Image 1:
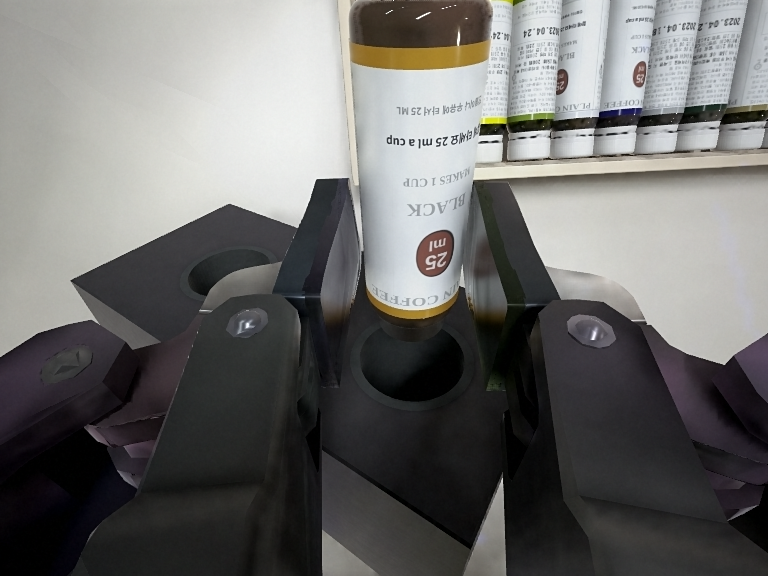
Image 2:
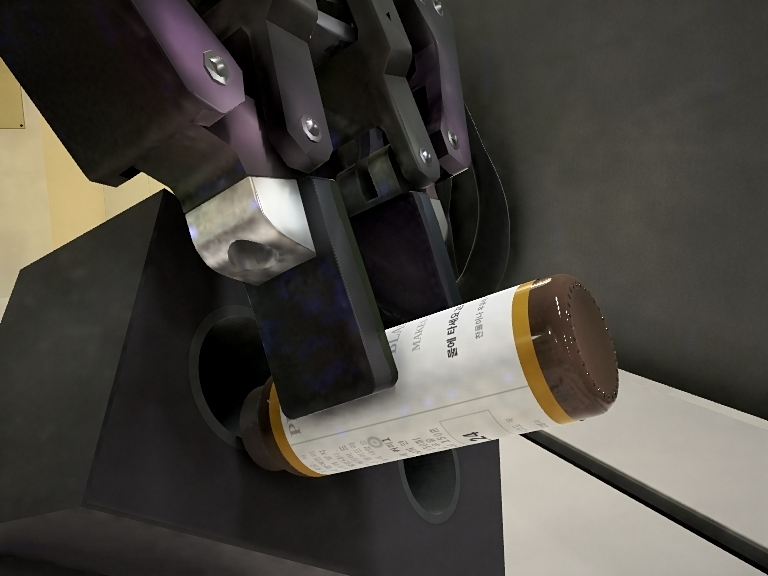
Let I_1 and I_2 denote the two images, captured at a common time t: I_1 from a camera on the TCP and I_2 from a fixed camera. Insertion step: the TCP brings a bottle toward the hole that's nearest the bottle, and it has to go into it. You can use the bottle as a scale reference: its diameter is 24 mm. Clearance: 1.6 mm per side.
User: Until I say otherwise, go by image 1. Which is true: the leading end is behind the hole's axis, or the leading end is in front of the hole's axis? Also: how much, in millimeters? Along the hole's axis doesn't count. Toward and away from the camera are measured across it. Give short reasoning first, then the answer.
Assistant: Image 1: leading end at (411, 317), hole at (411, 356)
Image 2: leading end at (271, 427), hole at (248, 376)
Let g be the gap along the axis, d the offset away from image 1's camera, and s the offset to the right in image 1
s ≈ -0.6 mm
In image 1 it looks 10.7 mm out along the axis: 0.66 g + 0.76 d = 10.7
In image 2 it looks 11.9 mm across the axis (down is positive): 1.0 d - 0.1 s = 11.9
Solving: g = 2.6 mm, d = 11.8 mm
So: behind, 11.8 mm
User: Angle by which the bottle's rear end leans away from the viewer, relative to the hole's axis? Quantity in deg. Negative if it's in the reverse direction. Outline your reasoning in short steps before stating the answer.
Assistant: Leading end at (411, 317)
50 mm back along its center line: (416, 135)
If it were straight, that would be at (418, 134)
The difference has a component of 1.3 px toward the viewer
At about 1.61 px/mm, that's 1.3 / 1.61 = 0.8 mm
Its rear end leans asin(0.8 / 50) = 1° that way, so its leading end points away from the viewer
So: -1
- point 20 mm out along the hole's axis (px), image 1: (414, 298)
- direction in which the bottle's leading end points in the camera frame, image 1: [0.03, 0.77, 0.64]
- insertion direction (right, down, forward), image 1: [0.01, 0.78, 0.63]
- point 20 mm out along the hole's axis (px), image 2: (317, 354)
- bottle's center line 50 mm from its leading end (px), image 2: (475, 371)
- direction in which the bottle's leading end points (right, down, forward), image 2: [-0.80, 0.30, 0.52]
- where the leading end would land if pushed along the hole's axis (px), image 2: (262, 429)
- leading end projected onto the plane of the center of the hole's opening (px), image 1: (410, 324)
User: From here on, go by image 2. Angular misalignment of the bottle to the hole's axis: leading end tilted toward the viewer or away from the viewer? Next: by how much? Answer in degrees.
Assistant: toward, 1°
